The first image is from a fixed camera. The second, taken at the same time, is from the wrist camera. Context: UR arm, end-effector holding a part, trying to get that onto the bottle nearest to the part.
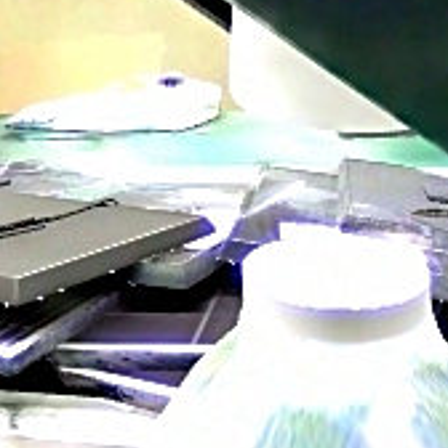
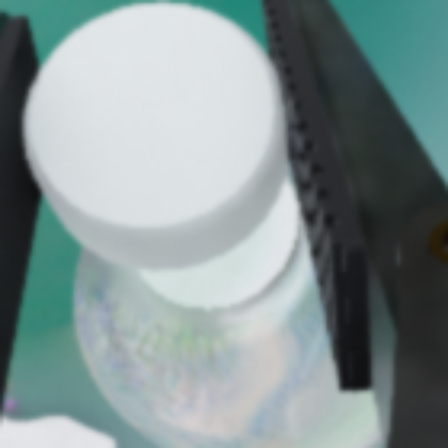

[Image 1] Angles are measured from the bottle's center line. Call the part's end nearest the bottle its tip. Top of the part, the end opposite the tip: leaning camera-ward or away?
Camera-ward

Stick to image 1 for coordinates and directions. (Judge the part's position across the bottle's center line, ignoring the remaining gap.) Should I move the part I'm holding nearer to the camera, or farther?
I should move it nearer.

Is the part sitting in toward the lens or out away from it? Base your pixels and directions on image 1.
out

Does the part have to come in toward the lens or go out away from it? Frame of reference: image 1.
in

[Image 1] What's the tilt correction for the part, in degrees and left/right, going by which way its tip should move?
4° right

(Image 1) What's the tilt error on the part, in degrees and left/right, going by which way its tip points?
4° left

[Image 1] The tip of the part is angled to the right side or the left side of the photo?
It is angled to the left side.

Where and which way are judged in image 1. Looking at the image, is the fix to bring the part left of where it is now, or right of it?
The fix is to bring it left.

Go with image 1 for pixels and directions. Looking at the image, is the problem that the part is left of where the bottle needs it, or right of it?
It's right of it.

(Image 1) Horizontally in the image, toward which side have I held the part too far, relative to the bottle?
The right.
